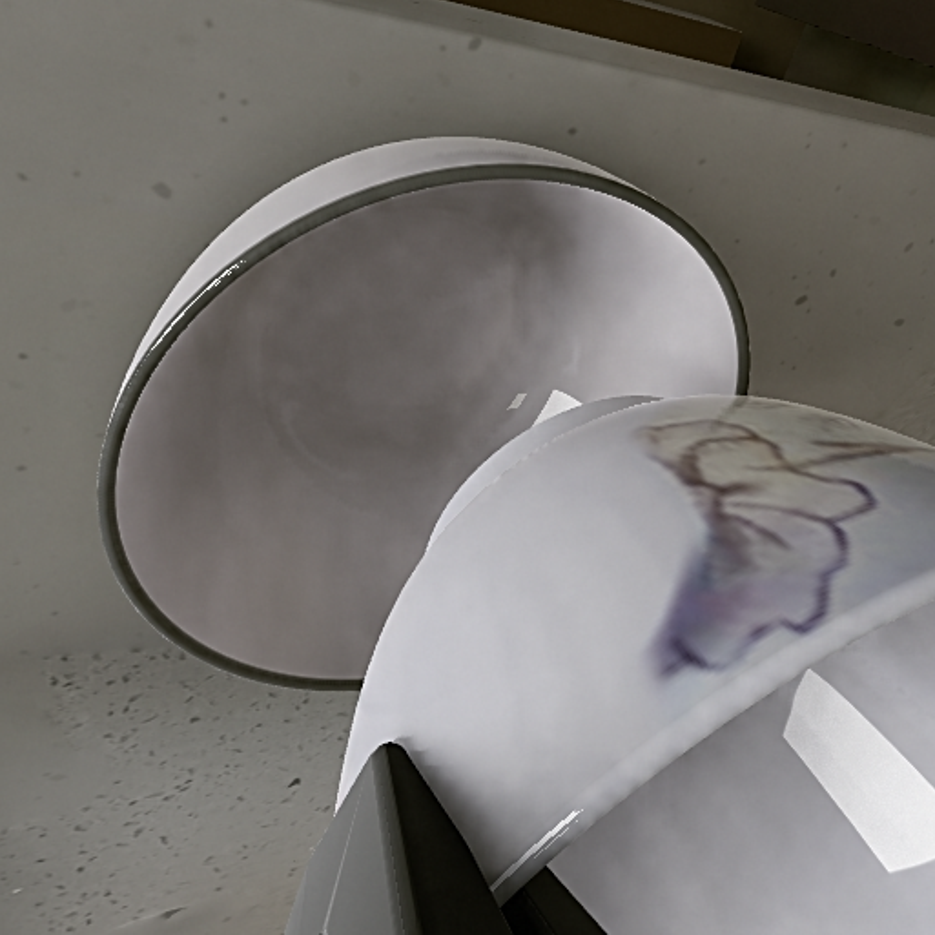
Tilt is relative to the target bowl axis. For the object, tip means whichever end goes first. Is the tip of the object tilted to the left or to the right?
The tip is tilted to the left.

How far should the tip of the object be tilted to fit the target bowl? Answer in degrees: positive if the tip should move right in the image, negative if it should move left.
+3°

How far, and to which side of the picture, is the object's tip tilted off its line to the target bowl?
3° to the left

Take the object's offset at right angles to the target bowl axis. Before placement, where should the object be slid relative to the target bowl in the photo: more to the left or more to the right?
It should be slid more to the left.

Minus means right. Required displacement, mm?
13.2 mm

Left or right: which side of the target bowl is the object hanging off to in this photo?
right

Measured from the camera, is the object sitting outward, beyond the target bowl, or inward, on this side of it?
Outward

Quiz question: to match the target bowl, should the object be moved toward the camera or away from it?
Toward it

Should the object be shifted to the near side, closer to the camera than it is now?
Yes
